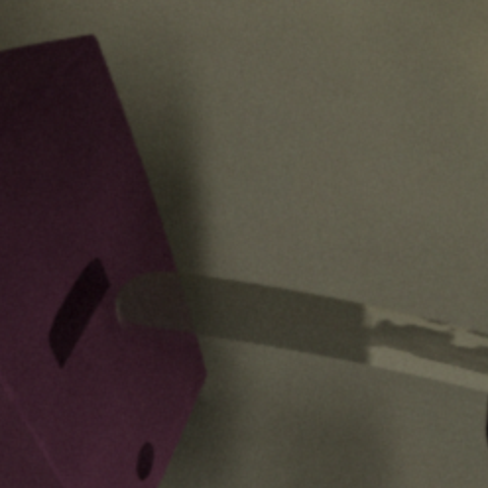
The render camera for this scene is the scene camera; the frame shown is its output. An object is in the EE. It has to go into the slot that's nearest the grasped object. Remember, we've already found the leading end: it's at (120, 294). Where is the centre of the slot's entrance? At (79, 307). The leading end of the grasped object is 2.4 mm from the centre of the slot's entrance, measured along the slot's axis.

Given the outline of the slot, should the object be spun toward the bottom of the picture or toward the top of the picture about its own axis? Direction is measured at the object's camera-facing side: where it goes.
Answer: Down

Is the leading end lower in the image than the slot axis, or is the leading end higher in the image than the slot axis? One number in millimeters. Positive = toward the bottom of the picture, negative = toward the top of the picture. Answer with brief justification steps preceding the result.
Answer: Leading end at (120, 294), slot at (79, 307)
Gap along the axis ≈ 2.4 mm
Pushed straight in, it lands at (104, 293)
Its miss has a component of 14.9 px toward the top of the picture
Scale that way ≈ 7.81 px/mm
Offset = 14.9 / 7.81 = 1.9 mm
=> -1.9

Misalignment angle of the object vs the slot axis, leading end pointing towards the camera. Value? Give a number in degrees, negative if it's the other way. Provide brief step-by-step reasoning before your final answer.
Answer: Leading end at (120, 294)
30 mm back along its center line: (354, 341)
If it were straight, that would be at (355, 317)
The difference has a component of 2.6 px further from the camera
At about 1.28 px/mm, that's 2.6 / 1.28 = 2.0 mm
Its tail end leans asin(2.0 / 30) = 4° that way, so its leading end points nearer to the camera
=> 4

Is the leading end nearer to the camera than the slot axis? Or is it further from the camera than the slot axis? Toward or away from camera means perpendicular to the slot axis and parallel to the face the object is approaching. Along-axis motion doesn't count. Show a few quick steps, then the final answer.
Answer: Leading end at (120, 294), slot at (79, 307)
Gap along the axis ≈ 2.4 mm
Pushed straight in, it lands at (104, 293)
Its miss has a component of 24.5 px further from the camera
Scale that way ≈ 3.95 px/mm
Offset = 24.5 / 3.95 = 6.2 mm
=> Further

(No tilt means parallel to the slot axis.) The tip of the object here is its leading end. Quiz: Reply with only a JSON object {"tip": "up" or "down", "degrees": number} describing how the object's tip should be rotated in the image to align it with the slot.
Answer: {"tip": "down", "degrees": 5}

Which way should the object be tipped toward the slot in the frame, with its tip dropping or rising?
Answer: dropping
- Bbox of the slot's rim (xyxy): [49, 259, 108, 366]
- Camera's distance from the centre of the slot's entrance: 8.7 cm
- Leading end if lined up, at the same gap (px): (96, 308)
